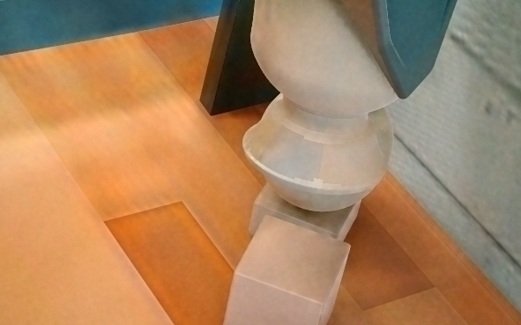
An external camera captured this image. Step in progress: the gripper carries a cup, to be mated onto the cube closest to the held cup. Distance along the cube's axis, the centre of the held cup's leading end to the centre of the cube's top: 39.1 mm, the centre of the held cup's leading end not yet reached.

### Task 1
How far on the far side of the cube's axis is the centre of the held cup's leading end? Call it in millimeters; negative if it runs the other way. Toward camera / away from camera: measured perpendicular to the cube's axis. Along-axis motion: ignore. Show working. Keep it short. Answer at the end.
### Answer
Leading end at (313, 159), cube at (293, 257)
Gap along the axis ≈ 39.1 mm
Pushed straight on, it lands at (289, 258)
Its miss has a component of 2.5 px toward the camera
Scale that way ≈ 2.26 px/mm
Offset = 2.5 / 2.26 = 1.1 mm
Answer: -1.1

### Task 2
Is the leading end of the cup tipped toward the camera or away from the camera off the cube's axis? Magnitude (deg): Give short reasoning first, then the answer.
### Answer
Leading end at (313, 159)
30 mm back along its center line: (334, 63)
If it were straight, that would be at (334, 74)
The difference has a component of 12.0 px away from the camera
At about 2.11 px/mm, that's 12.0 / 2.11 = 5.7 mm
Its upper end leans asin(5.7 / 30) = 11° that way, so its leading end points toward the camera
Answer: Toward, 11°

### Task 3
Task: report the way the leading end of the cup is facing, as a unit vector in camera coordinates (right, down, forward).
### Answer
[-0.18, 0.86, 0.47]

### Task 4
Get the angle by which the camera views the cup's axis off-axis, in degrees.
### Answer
63°
